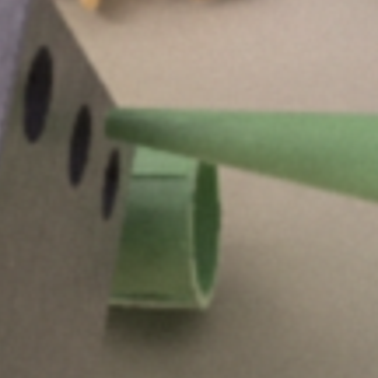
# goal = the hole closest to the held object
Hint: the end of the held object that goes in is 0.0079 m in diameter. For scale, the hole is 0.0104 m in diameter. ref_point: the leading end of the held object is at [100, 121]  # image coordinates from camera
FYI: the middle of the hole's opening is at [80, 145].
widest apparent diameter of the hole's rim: 85 px
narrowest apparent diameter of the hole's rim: 19 px
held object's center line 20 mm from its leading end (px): [258, 142]
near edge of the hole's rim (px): [70, 144]
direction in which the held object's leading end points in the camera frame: [-0.97, -0.12, 0.22]
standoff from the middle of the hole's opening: 1.4 mm
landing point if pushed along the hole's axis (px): [89, 119]
